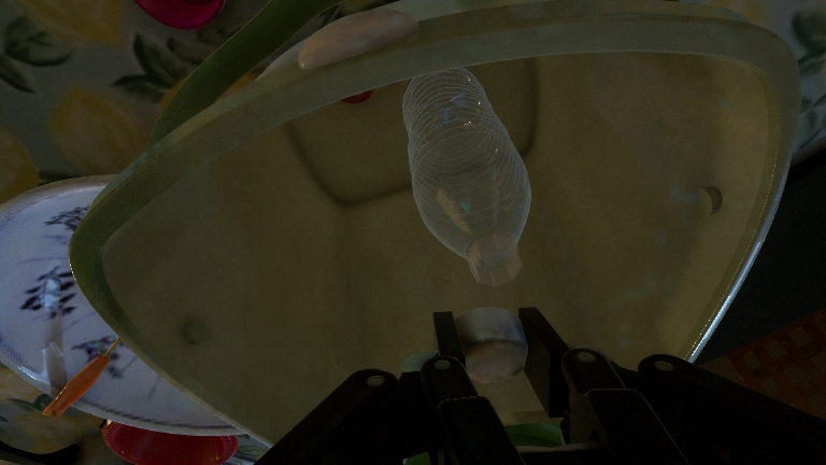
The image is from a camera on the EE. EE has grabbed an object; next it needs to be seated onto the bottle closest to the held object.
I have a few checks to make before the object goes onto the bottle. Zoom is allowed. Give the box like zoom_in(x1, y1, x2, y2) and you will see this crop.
zoom_in(350, 170, 560, 380)
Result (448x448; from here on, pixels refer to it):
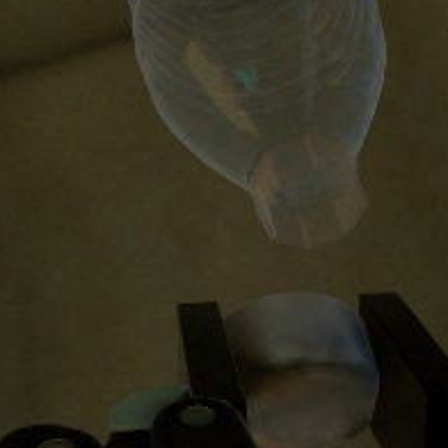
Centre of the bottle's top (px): (312, 209)
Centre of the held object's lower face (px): (287, 342)
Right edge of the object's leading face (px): (366, 324)
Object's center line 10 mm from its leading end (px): (297, 389)
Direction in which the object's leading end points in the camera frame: [-0.04, -0.63, 0.78]
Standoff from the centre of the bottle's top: 34.0 mm
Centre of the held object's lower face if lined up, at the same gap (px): (354, 337)
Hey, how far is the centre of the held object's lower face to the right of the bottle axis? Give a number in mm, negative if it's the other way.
-11.5
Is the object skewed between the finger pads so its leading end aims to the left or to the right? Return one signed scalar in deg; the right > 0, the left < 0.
0
